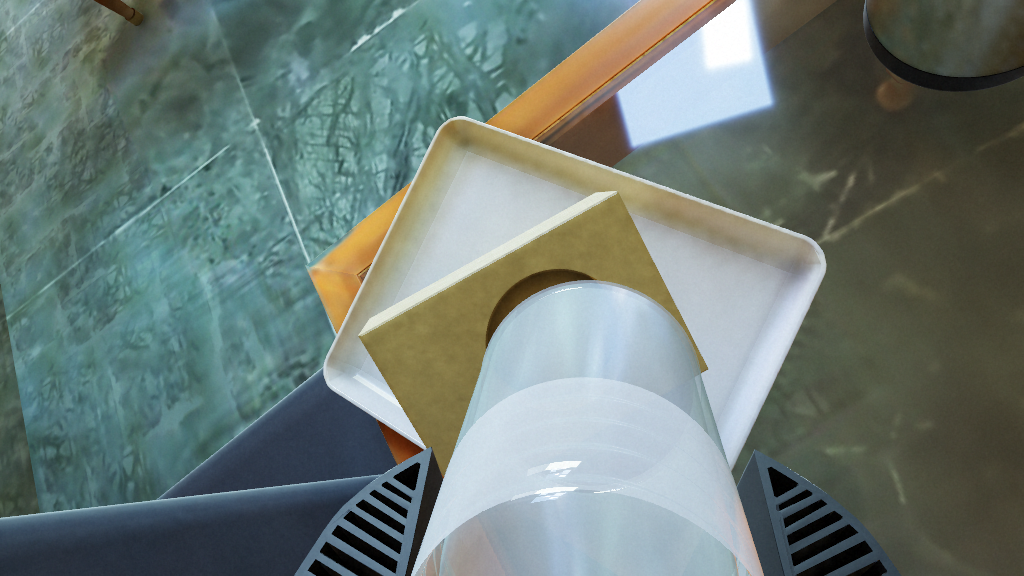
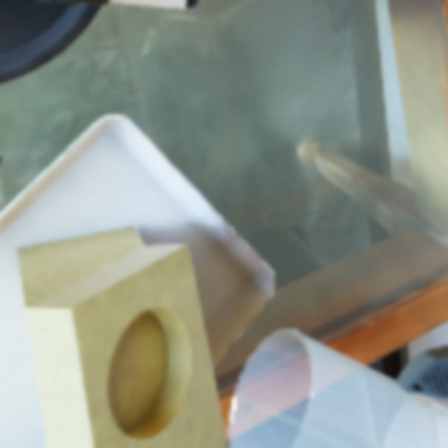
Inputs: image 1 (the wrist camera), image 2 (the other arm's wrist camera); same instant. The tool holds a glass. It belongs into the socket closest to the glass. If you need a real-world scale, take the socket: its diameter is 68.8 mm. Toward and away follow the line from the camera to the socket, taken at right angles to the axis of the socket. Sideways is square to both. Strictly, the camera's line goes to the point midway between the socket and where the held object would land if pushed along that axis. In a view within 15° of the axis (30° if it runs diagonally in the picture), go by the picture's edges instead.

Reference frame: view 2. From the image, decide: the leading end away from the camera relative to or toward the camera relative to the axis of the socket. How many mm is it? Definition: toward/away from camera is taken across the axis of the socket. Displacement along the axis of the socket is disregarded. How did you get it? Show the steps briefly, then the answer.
View 2: leading end at (273,400), socket at (152,370)
View 1: leading end at (588,388), socket at (558,341)
Let g be the gap along the axis, d the offset away from view 2's camera, and s the offset downward in view 2
s ≈ 8.9 mm
In view 2 it looks 65.9 mm out along the axis: 0.67 g + 0.74 d - 0.01 s = 65.9
In view 1 it looks -1.9 mm across the axis (right is positive): -0.65 d - 0.76 s = -1.9
Solving: g = 106.8 mm, d = -7.5 mm
So: 7.5 mm toward

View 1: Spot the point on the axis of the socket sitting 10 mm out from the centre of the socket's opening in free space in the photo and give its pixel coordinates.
(561,345)

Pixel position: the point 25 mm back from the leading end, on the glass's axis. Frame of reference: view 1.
(588,415)

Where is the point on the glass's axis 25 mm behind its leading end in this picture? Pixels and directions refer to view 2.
(309,417)

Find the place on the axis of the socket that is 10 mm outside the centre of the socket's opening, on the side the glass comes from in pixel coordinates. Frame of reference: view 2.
(163,371)

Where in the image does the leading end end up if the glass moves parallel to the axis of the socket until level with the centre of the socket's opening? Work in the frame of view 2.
(140,386)

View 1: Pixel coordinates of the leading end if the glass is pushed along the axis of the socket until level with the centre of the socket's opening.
(540,325)

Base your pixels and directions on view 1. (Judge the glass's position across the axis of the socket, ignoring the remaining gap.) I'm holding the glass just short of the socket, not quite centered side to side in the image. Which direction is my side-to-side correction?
Rightward.

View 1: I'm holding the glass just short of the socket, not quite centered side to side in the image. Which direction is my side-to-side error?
Leftward.

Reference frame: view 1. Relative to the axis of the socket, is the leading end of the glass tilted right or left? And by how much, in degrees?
13 degrees right
